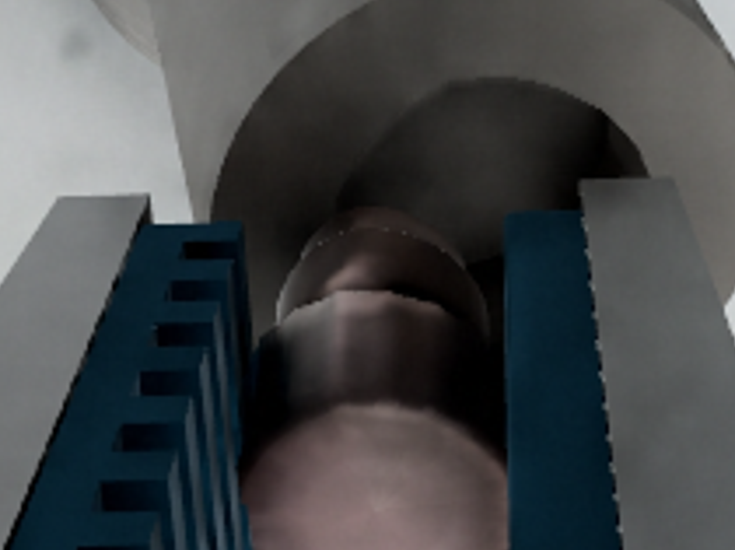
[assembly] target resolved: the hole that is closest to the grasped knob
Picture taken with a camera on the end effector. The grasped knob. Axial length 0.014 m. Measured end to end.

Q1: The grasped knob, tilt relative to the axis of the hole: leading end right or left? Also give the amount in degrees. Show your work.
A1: Leading end at (381, 273)
10 mm back along its center line: (373, 439)
If it were straight, that would be at (426, 413)
The difference has a component of 58.5 px left
At about 26.0 px/mm, that's 58.5 / 26.0 = 2.2 mm
Its tail end leans asin(2.2 / 10) = 13° that way, so its leading end points right
=> right, 13°
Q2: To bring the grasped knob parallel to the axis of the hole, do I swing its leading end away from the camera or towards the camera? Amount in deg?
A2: away, 3°
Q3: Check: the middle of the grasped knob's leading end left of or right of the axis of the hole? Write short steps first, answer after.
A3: Leading end at (381, 273), hole at (491, 229)
Gap along the axis ≈ 2.0 mm
Pushed straight in, it lands at (373, 248)
Its miss has a component of 117.0 px left
Scale that way ≈ 23.54 px/mm
Offset = 117.0 / 23.54 = 5.0 mm
=> left
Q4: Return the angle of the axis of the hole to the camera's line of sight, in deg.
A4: 34°
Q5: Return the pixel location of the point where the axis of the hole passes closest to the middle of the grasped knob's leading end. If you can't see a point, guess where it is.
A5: (501, 254)
